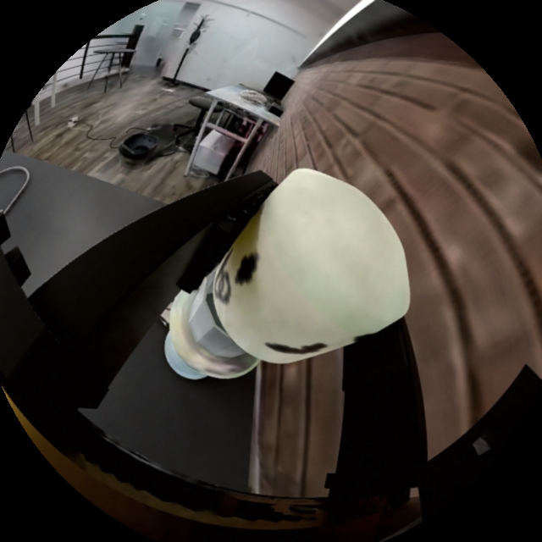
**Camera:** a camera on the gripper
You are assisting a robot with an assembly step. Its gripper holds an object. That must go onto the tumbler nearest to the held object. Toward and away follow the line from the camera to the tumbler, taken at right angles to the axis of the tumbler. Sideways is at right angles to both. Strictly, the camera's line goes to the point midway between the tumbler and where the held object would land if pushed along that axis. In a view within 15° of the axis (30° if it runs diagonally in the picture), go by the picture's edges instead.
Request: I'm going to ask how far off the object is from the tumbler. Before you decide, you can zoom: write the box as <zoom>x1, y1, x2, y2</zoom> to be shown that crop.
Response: <zoom>160, 180, 480, 500</zoom>
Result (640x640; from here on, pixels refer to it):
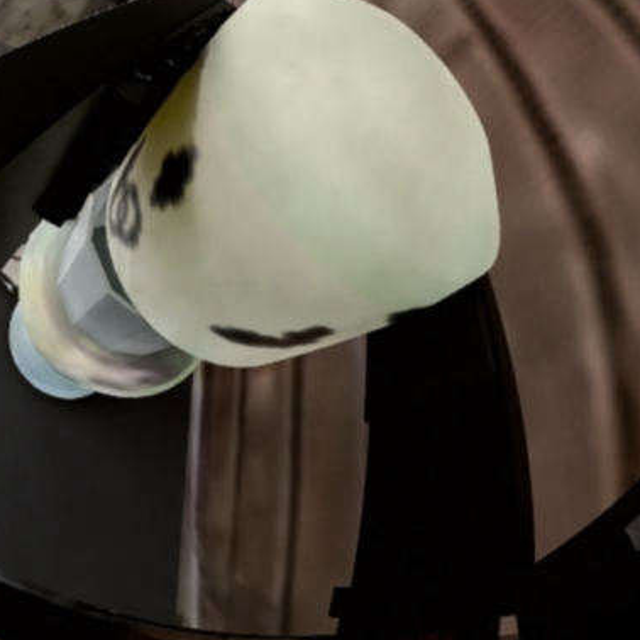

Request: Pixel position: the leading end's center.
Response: [233, 235]

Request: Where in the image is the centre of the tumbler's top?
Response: [182, 238]

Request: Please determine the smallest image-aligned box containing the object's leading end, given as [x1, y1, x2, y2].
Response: [106, 127, 329, 366]

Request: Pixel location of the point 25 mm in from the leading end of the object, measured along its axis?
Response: [297, 188]

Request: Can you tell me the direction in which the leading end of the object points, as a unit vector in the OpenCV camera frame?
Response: [-0.50, 0.48, 0.72]

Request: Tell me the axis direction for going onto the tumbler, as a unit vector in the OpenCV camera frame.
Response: [-0.50, 0.47, 0.72]

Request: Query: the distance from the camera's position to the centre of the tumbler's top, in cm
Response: 12.1 cm

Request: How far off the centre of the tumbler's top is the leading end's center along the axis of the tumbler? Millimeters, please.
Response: 23 mm

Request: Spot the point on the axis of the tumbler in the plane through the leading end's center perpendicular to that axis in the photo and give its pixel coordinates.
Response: [220, 204]

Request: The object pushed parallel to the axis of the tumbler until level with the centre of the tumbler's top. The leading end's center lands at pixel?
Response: [192, 264]

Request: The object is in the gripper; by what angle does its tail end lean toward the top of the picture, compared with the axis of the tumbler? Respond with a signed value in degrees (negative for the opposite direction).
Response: 0
